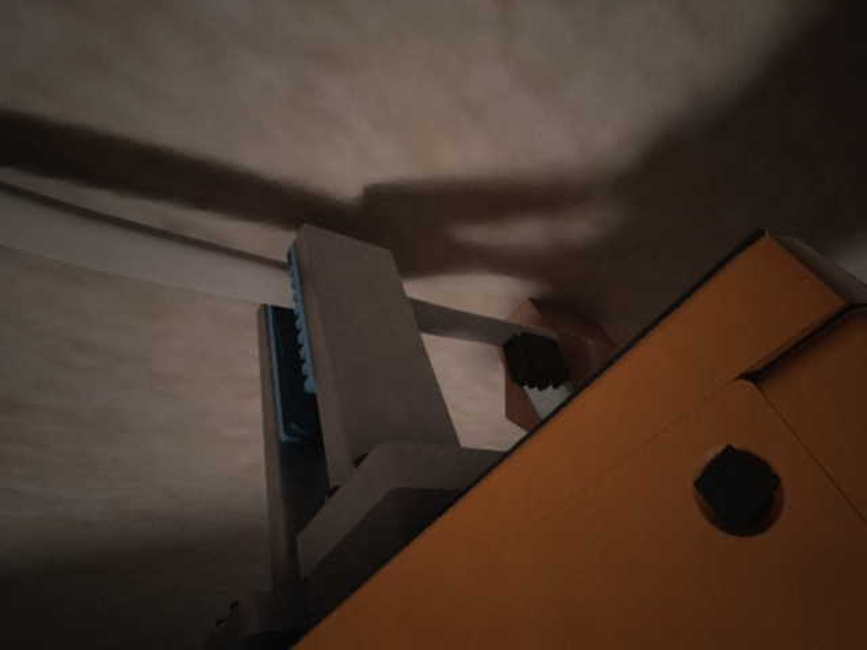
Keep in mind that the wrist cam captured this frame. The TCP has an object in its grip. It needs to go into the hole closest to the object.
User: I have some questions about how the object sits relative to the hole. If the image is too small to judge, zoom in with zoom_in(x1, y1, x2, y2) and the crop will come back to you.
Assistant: zoom_in(400, 210, 670, 480)
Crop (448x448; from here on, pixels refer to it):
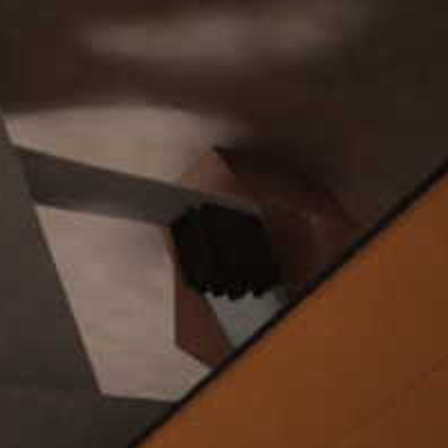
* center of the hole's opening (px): (241, 287)
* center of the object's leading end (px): (262, 255)
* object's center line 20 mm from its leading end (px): (188, 237)
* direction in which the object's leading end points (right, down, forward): [0.81, 0.20, 0.55]
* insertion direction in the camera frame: [0.74, 0.19, 0.65]
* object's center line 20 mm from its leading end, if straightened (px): (197, 239)
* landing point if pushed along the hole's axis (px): (275, 258)

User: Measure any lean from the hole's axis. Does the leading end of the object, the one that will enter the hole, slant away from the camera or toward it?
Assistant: toward

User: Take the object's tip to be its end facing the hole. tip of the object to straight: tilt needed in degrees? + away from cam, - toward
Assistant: +7°

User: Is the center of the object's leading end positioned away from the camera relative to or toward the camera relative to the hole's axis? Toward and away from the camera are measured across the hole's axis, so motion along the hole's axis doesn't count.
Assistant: toward

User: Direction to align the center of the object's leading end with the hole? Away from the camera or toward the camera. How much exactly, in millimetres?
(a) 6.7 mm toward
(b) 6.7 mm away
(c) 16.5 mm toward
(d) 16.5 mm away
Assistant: b

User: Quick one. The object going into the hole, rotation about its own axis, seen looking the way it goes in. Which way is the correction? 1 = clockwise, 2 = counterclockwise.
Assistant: 2

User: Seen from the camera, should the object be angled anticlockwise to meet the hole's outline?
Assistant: Yes

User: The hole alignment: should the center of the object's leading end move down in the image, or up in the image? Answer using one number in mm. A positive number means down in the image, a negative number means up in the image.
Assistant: +7.2

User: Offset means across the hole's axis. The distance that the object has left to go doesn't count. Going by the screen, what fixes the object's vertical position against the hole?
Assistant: Bring it lower
